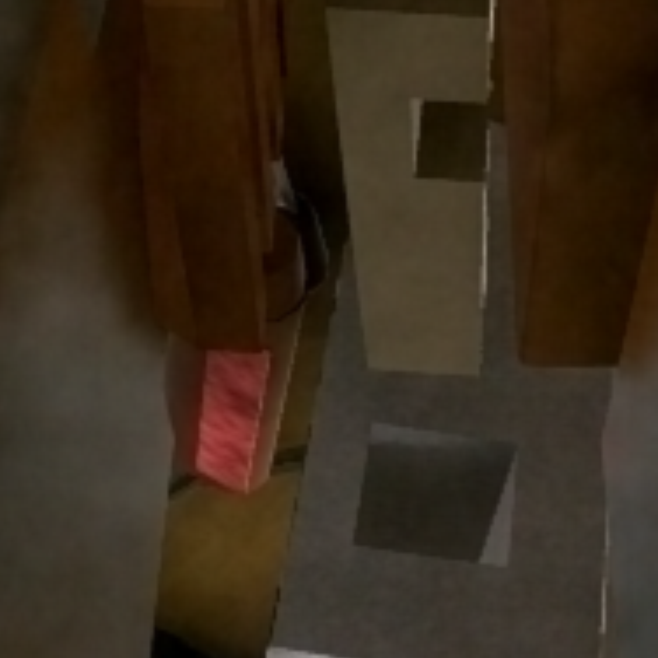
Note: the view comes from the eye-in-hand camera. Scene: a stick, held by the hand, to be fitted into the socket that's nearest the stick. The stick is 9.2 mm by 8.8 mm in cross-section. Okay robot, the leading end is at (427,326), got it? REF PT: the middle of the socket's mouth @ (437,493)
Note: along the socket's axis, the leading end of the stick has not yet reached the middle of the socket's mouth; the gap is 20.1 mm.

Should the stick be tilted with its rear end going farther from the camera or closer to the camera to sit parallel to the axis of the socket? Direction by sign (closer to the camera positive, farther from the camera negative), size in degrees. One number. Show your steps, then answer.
If it were straight, the stick would be seen about 34° from end-on
It's seen about 25° from end-on
Its rear end leans 34 - 25 = 9° closer to the camera, so its leading end points farther from the camera
=> -9
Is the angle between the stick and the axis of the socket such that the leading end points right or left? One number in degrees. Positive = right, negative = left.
5
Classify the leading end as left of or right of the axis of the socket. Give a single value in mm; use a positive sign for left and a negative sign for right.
4.1
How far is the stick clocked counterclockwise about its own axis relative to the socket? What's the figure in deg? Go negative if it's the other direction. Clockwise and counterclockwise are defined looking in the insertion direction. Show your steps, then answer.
Across its leading end, its midline runs from (373,322) to (482,329)
Matched to the socket, that would run from (373,320) to (482,331)
So it's rolled about 2° counterclockwise
=> 2
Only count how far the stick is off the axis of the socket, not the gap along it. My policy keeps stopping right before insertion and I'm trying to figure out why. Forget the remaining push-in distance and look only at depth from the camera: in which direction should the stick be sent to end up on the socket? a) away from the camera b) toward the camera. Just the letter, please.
b
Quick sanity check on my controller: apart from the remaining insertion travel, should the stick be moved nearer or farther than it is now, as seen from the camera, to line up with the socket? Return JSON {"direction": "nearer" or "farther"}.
{"direction": "nearer"}
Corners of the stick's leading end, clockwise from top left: (377,277), (485,284), (479,375), (367,368)
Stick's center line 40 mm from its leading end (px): (417,59)
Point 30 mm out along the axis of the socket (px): (480,324)
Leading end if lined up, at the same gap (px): (464,387)
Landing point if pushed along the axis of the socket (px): (405,437)
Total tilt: 11 degrees
